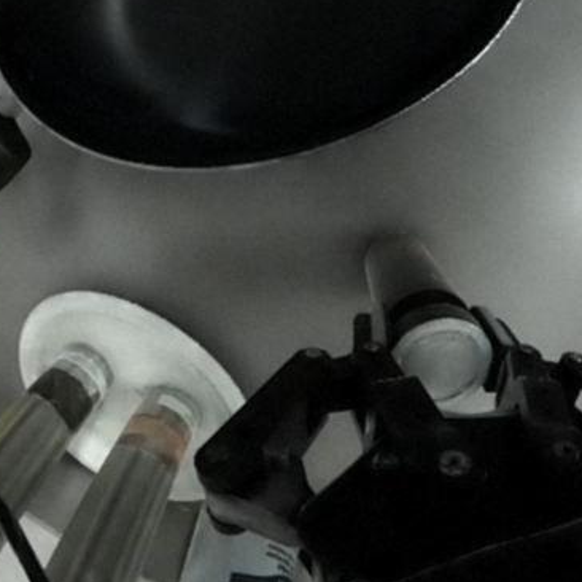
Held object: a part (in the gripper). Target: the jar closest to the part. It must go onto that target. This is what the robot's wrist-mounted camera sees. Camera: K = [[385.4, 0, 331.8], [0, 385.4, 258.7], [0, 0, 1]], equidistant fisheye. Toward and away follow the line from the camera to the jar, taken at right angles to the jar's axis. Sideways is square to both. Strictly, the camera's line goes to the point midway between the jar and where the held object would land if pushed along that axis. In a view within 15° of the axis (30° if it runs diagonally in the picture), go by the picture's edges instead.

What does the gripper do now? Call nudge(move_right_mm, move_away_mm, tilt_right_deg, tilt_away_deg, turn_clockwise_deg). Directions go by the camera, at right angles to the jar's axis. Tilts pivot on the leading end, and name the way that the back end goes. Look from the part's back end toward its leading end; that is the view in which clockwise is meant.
nudge(0.4, 0.2, 1, 1, 0)
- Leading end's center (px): [433, 349]
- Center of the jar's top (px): [427, 332]
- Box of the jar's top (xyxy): [381, 289, 471, 370]
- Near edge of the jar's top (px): [410, 293]
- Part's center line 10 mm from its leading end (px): [439, 364]
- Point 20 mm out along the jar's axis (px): [438, 358]
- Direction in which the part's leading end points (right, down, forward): [0.03, -0.32, 0.95]
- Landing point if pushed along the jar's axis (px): [426, 332]
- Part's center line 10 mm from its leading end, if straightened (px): [439, 364]
